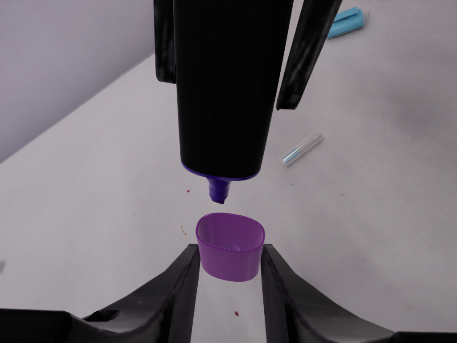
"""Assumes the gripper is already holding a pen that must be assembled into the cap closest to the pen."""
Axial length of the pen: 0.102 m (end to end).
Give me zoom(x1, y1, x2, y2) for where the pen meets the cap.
zoom(140, 140, 300, 300)
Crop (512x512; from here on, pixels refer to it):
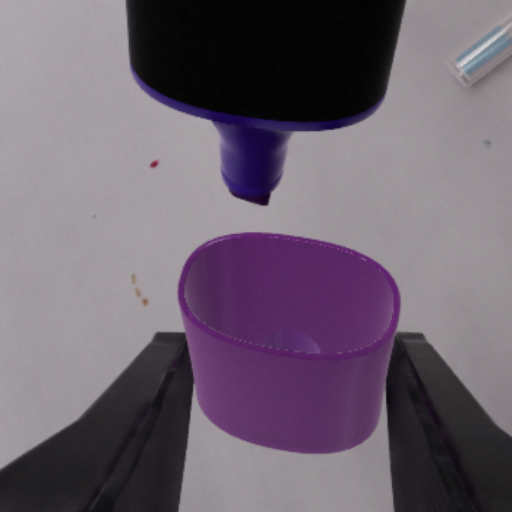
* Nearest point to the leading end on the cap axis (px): (288,283)

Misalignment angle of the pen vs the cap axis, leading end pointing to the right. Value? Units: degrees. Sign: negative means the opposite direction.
-4
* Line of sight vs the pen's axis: 34 degrees

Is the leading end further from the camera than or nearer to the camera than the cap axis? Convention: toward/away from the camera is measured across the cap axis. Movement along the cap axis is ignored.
Further

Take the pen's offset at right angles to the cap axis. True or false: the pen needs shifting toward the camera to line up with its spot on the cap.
True
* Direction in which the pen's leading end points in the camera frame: [-0.07, 0.63, 0.77]

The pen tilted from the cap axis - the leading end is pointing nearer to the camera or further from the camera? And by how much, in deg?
Further, 1 degree

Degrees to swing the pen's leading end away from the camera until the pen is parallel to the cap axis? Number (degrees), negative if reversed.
-1
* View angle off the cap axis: 29 degrees
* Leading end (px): (250,201)

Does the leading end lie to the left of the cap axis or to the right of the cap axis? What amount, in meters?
Left, 0.0044 m

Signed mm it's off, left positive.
4.4 mm
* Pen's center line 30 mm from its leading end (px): (262,40)
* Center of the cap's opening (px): (288,292)
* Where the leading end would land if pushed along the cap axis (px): (250,210)
